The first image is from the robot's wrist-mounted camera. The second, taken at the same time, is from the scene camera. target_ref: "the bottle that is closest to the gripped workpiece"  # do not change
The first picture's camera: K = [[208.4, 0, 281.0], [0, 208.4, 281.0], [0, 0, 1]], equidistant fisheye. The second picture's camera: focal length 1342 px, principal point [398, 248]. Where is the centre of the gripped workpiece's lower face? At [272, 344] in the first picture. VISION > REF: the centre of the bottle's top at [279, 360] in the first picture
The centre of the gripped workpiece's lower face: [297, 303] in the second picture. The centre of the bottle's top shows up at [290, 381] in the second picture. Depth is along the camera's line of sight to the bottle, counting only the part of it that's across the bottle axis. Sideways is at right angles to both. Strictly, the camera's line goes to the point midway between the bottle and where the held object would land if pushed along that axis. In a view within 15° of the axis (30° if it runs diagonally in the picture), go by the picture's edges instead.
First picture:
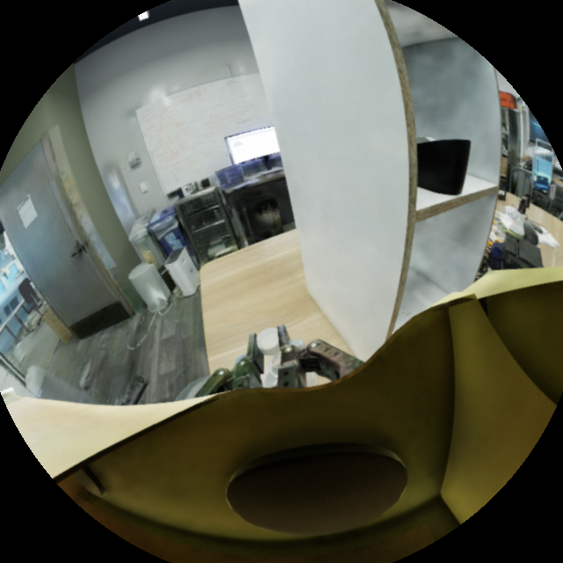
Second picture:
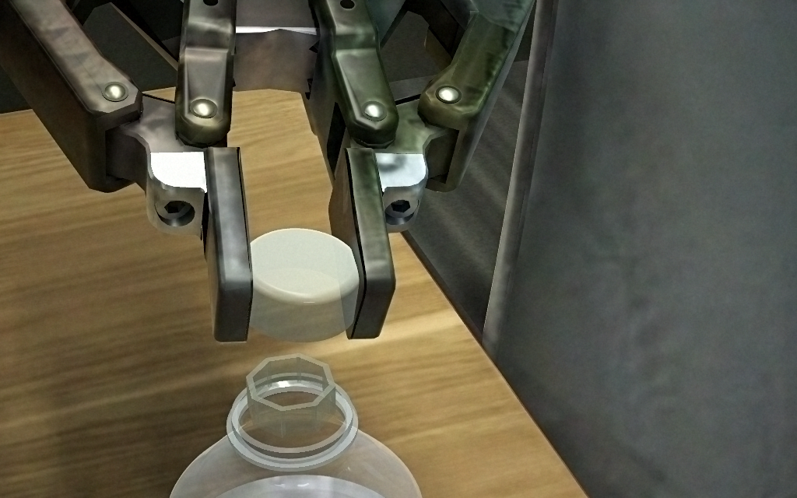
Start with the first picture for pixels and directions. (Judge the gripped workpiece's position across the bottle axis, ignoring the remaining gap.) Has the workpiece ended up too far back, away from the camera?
Yes
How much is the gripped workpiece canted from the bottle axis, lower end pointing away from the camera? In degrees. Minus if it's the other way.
-3
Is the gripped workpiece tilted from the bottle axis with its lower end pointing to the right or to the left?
Right
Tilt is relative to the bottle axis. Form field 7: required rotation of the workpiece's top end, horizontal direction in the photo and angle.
Right, 5°
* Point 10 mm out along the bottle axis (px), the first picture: [277, 355]
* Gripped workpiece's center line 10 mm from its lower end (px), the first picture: [268, 338]
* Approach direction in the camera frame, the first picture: [0.21, 0.77, 0.61]
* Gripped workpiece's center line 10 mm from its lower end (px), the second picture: [301, 265]
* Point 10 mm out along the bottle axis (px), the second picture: [289, 345]
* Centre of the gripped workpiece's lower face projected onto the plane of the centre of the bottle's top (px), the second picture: [299, 392]
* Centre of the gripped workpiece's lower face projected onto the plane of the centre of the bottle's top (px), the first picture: [277, 357]
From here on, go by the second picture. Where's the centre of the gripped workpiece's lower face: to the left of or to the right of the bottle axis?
Right
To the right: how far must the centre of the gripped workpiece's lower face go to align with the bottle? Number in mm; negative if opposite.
-1.9
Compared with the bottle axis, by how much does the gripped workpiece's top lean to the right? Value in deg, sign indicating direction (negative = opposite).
6
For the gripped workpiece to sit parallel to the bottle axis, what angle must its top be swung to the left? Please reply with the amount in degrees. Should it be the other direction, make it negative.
6
